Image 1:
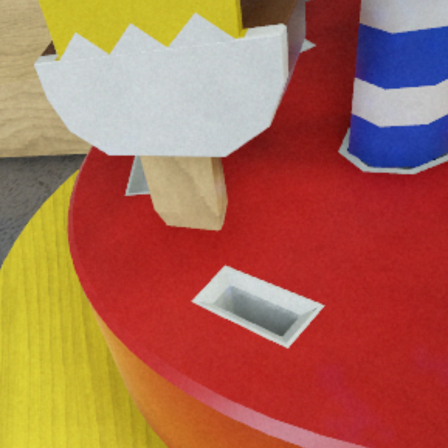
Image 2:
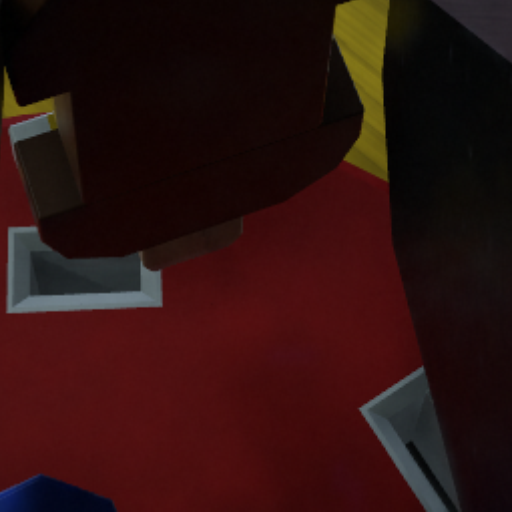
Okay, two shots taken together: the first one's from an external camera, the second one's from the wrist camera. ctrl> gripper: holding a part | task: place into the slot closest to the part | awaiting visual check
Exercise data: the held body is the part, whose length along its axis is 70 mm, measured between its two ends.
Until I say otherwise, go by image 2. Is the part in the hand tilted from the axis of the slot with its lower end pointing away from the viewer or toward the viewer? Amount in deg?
Toward, 1°

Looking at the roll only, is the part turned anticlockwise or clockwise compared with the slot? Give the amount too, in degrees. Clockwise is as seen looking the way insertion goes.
Anticlockwise, 17°

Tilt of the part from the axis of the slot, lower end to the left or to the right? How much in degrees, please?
Left, 1°

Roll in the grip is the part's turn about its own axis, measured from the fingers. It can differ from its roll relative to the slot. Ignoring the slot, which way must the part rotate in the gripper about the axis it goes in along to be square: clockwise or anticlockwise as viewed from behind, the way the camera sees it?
clockwise

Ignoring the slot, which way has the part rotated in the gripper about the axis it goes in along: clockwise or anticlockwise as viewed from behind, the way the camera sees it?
anticlockwise

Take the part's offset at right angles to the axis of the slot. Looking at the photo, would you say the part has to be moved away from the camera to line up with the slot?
Yes

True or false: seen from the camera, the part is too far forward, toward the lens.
True

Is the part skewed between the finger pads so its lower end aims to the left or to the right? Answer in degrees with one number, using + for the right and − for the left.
3

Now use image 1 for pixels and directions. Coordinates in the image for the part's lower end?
[194, 225]

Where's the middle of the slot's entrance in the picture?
[253, 303]

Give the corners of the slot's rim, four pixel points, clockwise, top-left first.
[227, 272], [311, 307], [284, 338], [202, 299]

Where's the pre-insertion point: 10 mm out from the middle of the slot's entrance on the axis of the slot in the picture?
[249, 256]

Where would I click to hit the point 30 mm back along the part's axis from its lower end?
[151, 29]

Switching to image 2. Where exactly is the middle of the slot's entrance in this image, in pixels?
[84, 266]

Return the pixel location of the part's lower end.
[188, 252]

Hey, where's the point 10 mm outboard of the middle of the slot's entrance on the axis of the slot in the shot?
[78, 229]

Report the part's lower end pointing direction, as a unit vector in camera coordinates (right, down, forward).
[-0.04, 0.54, 0.84]

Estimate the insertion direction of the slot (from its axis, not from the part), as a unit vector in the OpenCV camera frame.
[-0.03, 0.53, 0.85]

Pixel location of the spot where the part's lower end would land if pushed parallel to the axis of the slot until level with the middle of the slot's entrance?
[189, 285]

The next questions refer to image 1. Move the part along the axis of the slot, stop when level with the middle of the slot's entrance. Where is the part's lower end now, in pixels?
[202, 267]
